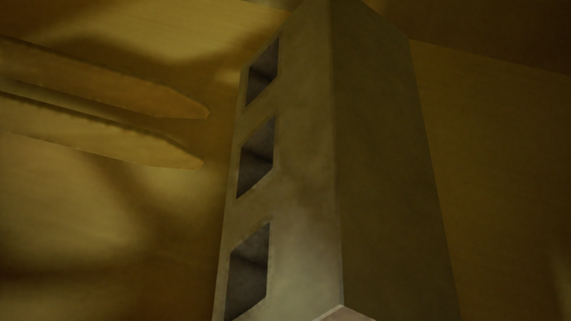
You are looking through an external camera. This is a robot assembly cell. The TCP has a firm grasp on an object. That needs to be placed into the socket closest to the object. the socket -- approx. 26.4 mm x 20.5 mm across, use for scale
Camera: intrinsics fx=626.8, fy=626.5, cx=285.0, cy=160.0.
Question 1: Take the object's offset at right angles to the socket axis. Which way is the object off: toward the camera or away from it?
Away from the camera, 12.9 mm.
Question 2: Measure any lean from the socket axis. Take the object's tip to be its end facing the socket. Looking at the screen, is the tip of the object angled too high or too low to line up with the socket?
Too high
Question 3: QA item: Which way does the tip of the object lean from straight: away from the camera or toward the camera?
The tip leans 7° toward the camera.
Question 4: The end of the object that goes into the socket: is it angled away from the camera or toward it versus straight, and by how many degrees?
Toward the camera, 7°
